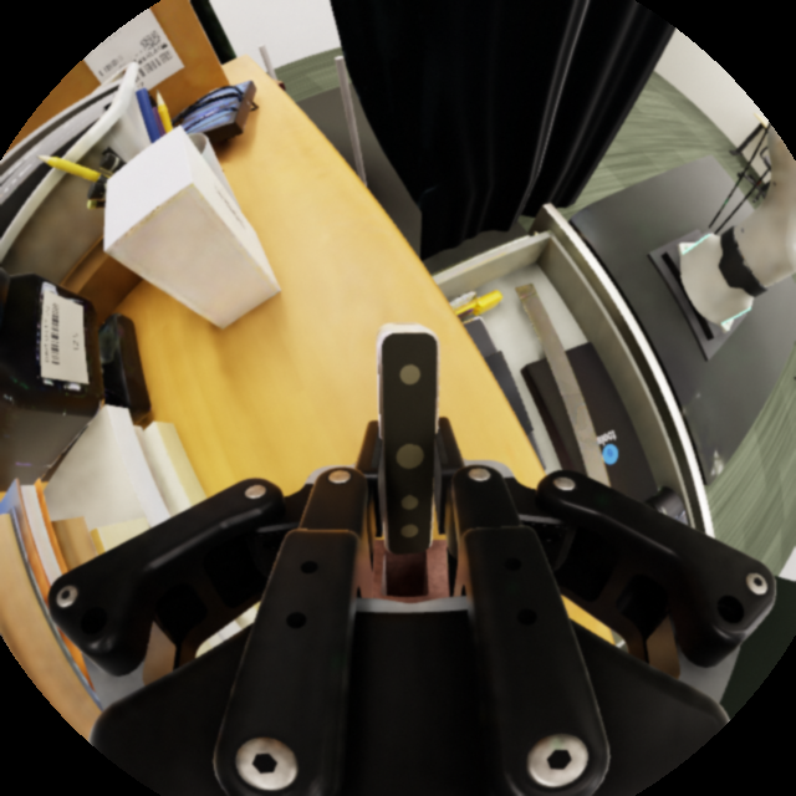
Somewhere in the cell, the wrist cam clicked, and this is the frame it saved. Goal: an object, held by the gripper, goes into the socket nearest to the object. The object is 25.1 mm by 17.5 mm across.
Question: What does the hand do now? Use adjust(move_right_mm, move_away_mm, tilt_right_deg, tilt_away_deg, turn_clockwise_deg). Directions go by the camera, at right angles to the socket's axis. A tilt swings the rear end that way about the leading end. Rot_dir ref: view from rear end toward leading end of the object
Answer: adjust(0.1, -8.4, 1, 0, 7)
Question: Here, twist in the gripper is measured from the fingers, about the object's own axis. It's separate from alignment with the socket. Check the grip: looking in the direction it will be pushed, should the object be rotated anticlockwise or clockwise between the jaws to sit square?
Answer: It should be rotated clockwise between the jaws.
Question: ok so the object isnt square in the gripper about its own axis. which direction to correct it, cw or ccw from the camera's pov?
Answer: cw
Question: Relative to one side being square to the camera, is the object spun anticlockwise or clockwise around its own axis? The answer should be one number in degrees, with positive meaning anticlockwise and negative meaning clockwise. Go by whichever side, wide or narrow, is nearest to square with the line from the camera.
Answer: 6
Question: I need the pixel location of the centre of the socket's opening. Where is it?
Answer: (405, 572)
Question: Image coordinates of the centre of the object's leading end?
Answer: (405, 534)
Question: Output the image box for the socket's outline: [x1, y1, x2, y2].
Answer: [380, 550, 428, 596]
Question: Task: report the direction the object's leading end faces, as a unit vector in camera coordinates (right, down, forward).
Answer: [0.01, 0.95, 0.31]
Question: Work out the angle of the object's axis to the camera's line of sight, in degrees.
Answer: 48 degrees
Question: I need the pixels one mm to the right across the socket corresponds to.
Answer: 2.5
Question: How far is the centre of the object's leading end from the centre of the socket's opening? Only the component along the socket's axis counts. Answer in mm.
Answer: 14.4 mm
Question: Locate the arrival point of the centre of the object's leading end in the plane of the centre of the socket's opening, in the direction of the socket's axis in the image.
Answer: (405, 558)
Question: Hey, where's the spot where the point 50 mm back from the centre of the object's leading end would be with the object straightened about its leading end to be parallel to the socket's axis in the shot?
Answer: (406, 420)
